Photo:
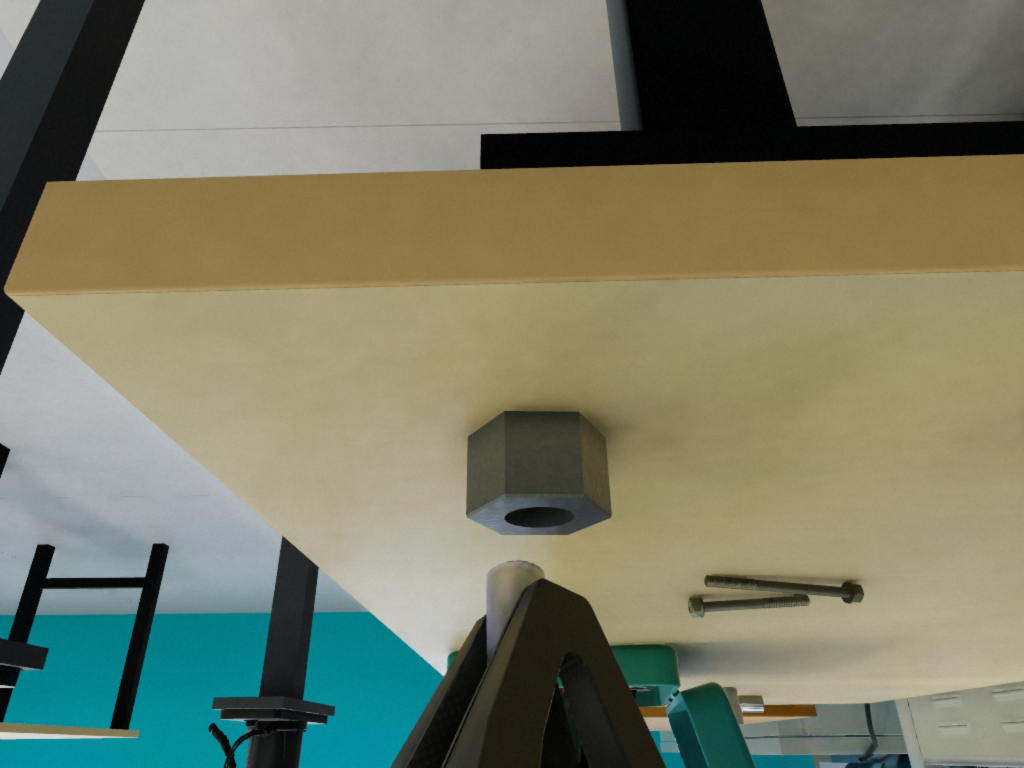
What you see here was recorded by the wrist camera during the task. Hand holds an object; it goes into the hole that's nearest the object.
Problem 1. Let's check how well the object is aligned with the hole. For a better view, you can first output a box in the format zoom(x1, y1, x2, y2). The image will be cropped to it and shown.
zoom(460, 460, 680, 680)
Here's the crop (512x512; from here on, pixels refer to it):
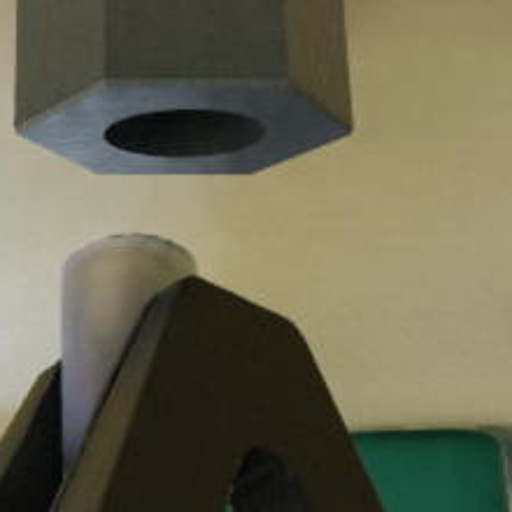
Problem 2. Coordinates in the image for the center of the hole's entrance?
(184, 134)
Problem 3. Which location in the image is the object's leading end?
(128, 265)
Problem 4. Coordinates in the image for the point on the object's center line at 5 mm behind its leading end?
(130, 317)
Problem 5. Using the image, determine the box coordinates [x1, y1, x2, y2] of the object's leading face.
[60, 229, 196, 299]
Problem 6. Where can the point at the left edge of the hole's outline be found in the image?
(102, 135)
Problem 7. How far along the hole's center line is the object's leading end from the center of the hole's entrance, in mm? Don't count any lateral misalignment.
12.5 mm
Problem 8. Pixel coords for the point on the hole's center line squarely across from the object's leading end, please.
(188, 270)
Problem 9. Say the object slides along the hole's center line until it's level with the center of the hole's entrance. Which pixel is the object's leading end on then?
(126, 128)
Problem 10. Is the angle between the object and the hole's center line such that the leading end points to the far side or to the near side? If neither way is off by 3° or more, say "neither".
far side
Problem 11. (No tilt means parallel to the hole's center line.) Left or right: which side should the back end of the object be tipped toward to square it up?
Left
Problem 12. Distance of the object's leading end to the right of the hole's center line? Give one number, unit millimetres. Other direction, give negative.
-5.4
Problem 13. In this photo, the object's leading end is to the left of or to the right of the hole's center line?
left
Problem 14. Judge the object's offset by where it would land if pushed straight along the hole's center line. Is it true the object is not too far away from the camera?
Yes
